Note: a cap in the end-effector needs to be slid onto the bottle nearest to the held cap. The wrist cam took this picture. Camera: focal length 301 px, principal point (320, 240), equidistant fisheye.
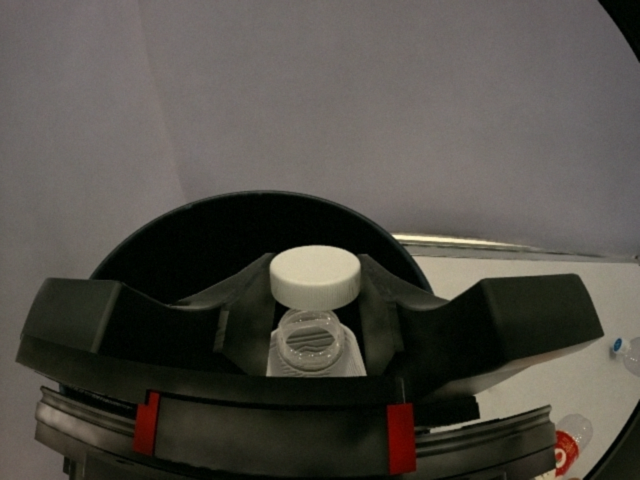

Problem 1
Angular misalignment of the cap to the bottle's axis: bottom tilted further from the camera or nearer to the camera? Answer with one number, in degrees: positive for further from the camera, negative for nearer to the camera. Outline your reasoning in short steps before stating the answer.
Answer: If it were straight, the cap would be seen about 37° from end-on
It's seen about 60° from end-on
Its tail end leans 60 - 37 = 23° further from the camera, so its bottom points nearer to the camera
So: -23

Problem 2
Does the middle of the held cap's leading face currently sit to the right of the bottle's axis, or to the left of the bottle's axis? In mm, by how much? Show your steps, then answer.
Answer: Bottom at (315, 286), bottle at (309, 327)
Gap along the axis ≈ 40.1 mm
Pushed straight on, it lands at (316, 330)
Its miss has a component of 7.1 px to the right
Scale that way ≈ 1.8 px/mm
Offset = 7.1 / 1.8 = 3.9 mm
So: right, 3.9 mm

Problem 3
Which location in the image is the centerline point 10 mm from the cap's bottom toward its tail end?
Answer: (315, 267)

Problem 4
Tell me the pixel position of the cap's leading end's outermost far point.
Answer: (314, 267)

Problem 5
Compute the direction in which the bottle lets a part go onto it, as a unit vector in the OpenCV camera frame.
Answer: [0.00, 0.72, 0.69]

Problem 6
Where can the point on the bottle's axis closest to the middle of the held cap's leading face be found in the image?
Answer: (306, 284)

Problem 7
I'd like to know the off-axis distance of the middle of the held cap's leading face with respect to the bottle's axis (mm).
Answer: 4.4 mm
